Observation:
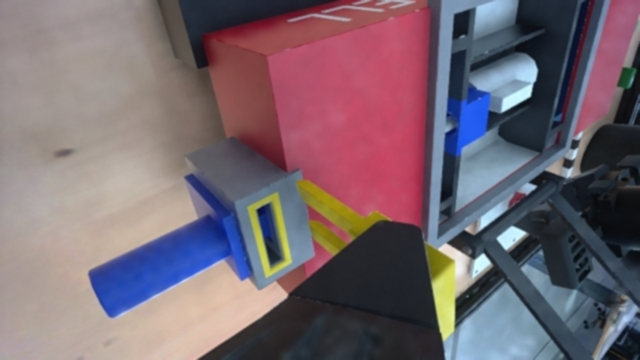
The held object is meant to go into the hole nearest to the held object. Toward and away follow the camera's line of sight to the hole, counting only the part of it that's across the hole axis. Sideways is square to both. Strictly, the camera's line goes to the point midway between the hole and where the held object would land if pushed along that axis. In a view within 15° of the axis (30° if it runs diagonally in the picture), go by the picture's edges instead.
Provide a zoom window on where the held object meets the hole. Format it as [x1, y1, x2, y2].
[180, 20, 520, 360]
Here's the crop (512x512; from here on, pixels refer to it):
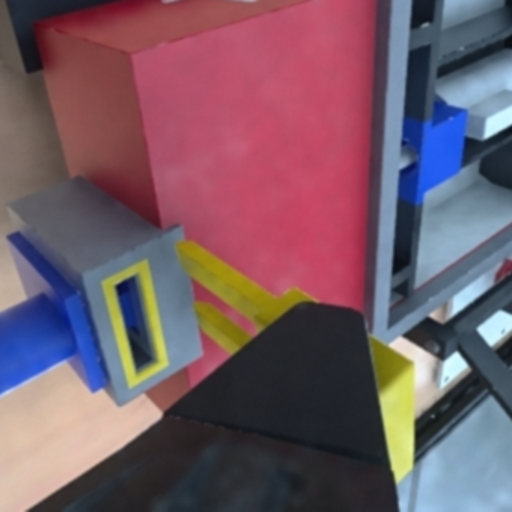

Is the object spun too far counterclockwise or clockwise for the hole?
Counterclockwise

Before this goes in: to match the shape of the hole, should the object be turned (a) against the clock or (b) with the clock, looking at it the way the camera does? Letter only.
b

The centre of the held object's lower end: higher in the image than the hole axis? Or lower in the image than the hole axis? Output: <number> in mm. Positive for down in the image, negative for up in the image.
-16

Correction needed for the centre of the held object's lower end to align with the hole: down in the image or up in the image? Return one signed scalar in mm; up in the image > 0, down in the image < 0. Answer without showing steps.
-16

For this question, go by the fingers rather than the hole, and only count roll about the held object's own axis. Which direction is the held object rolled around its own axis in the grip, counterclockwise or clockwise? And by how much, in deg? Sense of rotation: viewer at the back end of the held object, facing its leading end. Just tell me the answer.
counterclockwise, 5°

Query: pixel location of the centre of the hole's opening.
[137, 326]

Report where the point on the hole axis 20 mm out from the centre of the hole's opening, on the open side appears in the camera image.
[185, 371]

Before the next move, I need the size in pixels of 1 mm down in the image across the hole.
4.2

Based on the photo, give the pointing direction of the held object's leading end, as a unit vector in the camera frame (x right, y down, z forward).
[-0.60, -0.39, 0.70]

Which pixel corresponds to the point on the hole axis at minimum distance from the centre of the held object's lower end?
[145, 333]

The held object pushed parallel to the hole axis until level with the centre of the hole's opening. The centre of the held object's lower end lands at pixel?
[179, 274]
